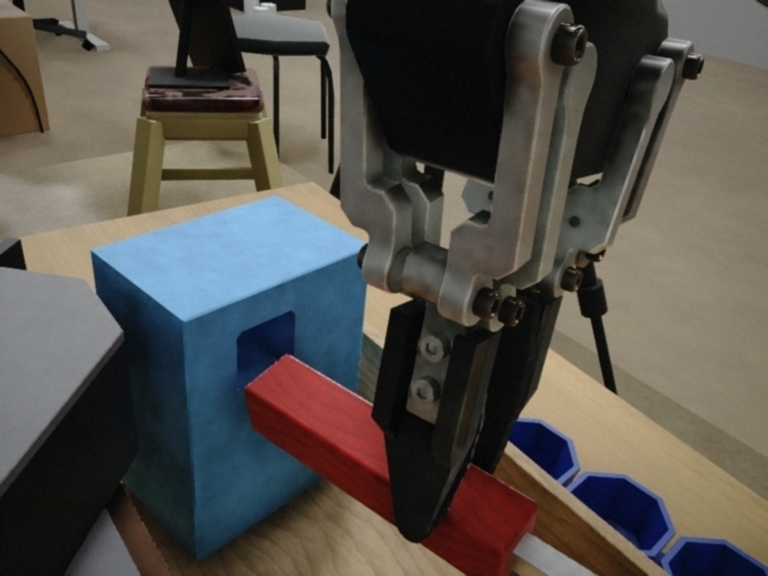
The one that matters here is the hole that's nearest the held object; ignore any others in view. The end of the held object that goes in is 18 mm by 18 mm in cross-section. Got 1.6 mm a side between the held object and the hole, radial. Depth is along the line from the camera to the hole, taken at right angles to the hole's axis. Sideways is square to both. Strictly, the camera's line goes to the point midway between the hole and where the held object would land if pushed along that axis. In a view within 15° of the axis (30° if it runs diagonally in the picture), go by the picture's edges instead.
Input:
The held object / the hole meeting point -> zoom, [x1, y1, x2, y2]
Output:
[160, 260, 410, 510]
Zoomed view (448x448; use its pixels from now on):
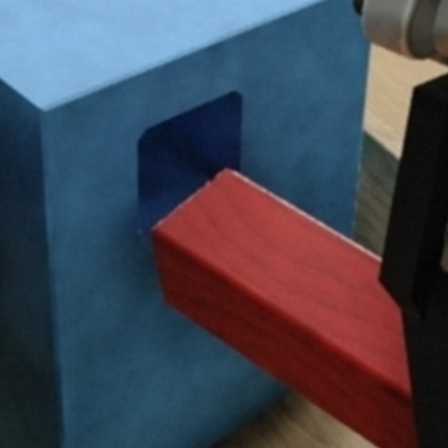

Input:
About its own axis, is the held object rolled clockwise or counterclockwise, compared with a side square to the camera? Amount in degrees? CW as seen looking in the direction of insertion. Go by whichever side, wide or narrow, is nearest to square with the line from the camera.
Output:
Clockwise, 30°

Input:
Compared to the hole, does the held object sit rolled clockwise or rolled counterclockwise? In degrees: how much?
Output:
Counterclockwise, 11°

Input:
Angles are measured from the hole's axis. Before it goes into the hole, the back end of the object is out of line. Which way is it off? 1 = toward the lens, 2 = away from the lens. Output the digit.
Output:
2

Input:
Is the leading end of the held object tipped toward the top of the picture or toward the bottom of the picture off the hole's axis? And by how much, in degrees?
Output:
Down, 4°

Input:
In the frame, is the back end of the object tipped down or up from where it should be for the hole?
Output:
up
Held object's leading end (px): [192, 232]
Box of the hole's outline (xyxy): [137, 86, 242, 240]
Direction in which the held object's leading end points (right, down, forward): [-0.79, -0.39, 0.47]
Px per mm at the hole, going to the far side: 3.9
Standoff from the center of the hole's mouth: 0.0066 m
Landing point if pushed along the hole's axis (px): [167, 212]
